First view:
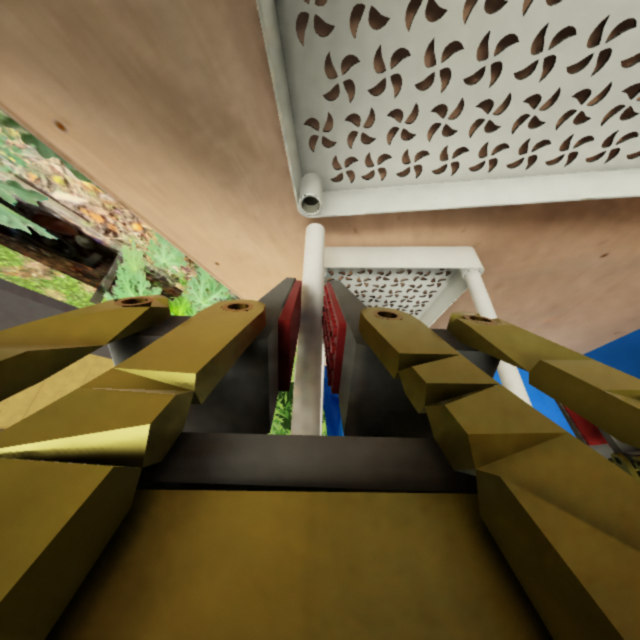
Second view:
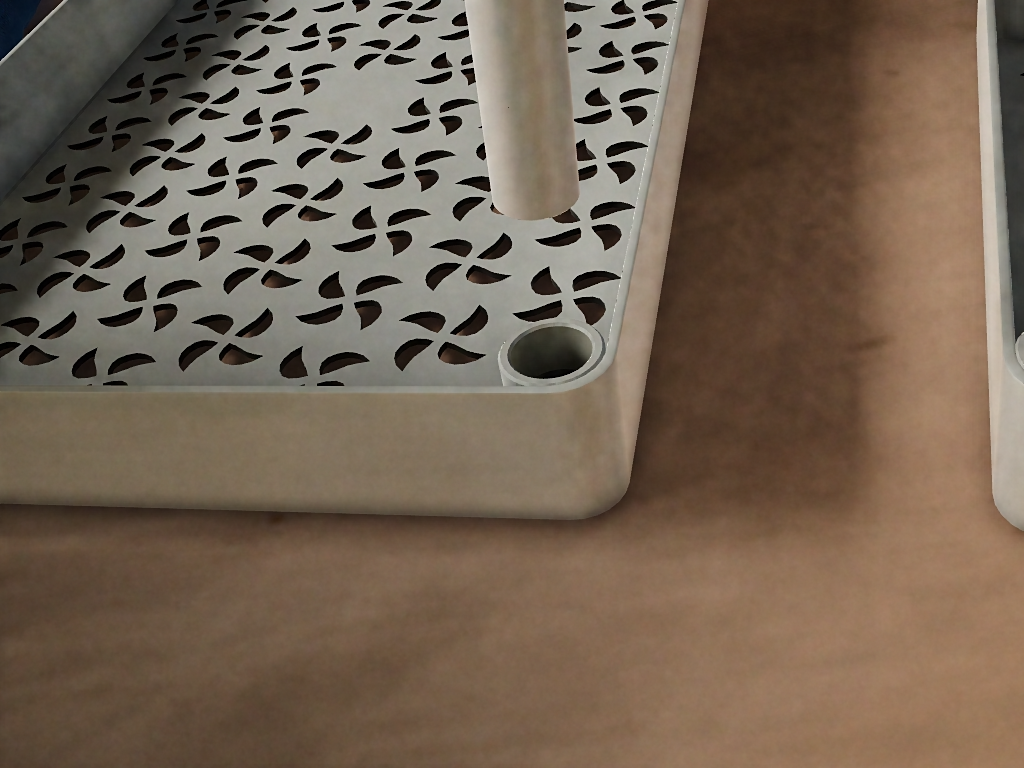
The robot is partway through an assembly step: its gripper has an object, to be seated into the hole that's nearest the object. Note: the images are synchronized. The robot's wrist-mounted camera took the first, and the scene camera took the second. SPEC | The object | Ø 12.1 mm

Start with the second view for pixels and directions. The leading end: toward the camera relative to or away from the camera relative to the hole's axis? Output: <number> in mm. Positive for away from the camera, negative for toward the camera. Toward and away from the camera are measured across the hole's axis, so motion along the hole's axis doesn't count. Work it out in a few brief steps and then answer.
The second view: leading end at (536, 196), hole at (550, 350)
The first view: leading end at (315, 230), hole at (310, 205)
Let g be the gap along the axis, d the offset away from the second view's camera, and s the offset to the right in the second view
s ≈ 1.8 mm
In the second view it looks 21.3 mm out along the axis: 0.78 g + 0.62 d = 21.3
In the first view it looks 4.2 mm across the axis (right is positive): 0.9 d + 0.44 s = 4.2
Solving: g = 24.3 mm, d = 3.8 mm
=> 3.8
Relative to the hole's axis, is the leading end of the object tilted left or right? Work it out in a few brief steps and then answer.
Leading end at (536, 196)
10 mm back along its center line: (529, 133)
If it were straight, that would be at (525, 133)
The difference has a component of 4.0 px right
At about 7.5 px/mm, that's 4.0 / 7.5 = 0.5 mm
Its rear end leans asin(0.5 / 10) = 3° that way, so its leading end points left
=> Left
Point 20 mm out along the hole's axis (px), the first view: (309, 225)
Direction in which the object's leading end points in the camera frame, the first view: [0.03, -0.91, 0.41]
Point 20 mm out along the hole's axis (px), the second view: (530, 238)
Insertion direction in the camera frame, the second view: [0.16, 0.75, 0.64]
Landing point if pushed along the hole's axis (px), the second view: (560, 332)
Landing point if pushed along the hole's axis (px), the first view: (316, 206)
